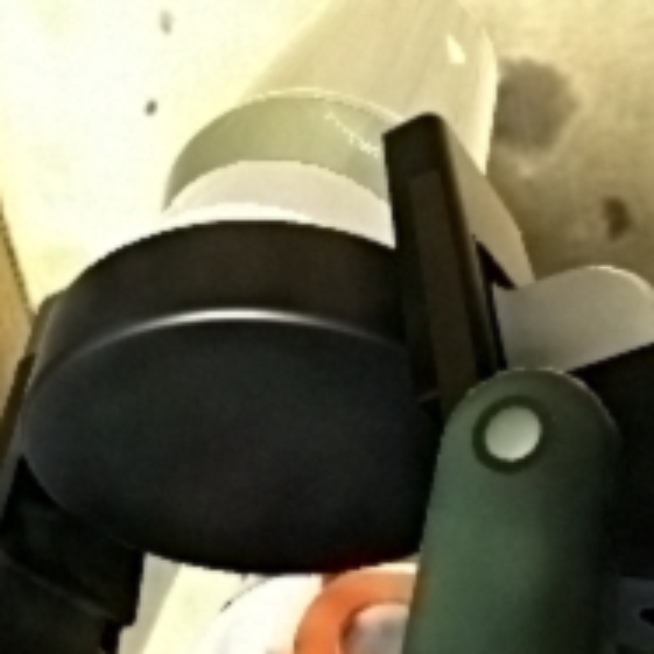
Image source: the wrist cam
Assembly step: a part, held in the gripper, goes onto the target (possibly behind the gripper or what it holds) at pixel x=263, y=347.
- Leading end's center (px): [266, 378]
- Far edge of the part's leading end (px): [206, 483]
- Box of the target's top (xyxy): [114, 202, 429, 472]
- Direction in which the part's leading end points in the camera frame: [0.06, -0.66, 0.75]
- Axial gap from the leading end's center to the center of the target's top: 9 mm
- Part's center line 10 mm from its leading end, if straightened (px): [238, 439]
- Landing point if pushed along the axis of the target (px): [288, 329]

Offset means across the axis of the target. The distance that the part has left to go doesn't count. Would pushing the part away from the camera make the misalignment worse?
No

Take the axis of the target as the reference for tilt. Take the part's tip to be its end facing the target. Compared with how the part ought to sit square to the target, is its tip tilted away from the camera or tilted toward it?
Toward it

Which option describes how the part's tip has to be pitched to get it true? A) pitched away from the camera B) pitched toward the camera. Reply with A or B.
A

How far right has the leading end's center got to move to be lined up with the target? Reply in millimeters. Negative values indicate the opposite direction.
-2
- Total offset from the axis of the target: 5 mm
